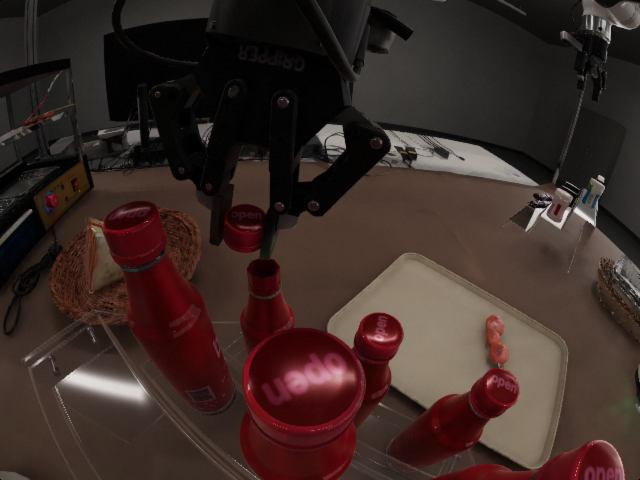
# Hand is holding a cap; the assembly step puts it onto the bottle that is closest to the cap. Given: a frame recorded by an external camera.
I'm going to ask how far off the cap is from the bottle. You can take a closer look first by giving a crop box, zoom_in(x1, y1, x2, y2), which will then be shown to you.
zoom_in(190, 180, 320, 310)
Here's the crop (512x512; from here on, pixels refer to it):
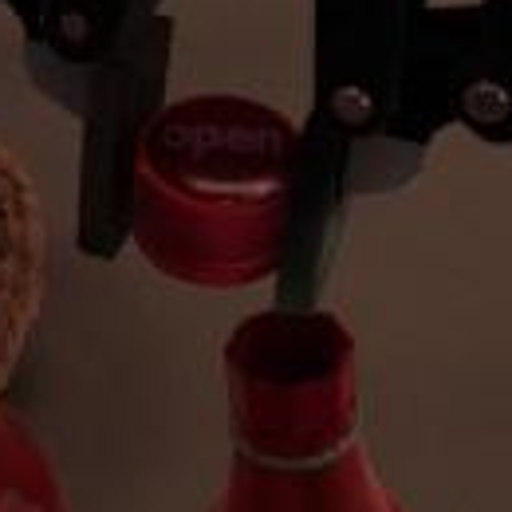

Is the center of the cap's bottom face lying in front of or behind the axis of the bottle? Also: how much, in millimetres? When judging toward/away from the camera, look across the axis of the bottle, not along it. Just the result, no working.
Behind, 3.5 mm

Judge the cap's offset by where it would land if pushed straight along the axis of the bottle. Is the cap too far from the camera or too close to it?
Too far from the camera, by 3.5 mm.

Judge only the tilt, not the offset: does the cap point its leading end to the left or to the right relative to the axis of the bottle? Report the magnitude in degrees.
Left, 7°

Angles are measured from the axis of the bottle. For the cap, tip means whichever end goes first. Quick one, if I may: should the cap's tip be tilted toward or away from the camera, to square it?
Toward
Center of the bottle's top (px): (289,346)
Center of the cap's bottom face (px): (216,221)
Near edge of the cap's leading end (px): (217,287)
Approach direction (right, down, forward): [-0.09, 0.81, 0.58]
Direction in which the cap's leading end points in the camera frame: [-0.25, 0.67, 0.70]
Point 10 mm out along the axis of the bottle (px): (286,304)
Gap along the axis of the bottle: 26.5 mm
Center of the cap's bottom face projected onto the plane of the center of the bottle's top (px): (227,338)
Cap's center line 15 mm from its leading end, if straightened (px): (210,145)
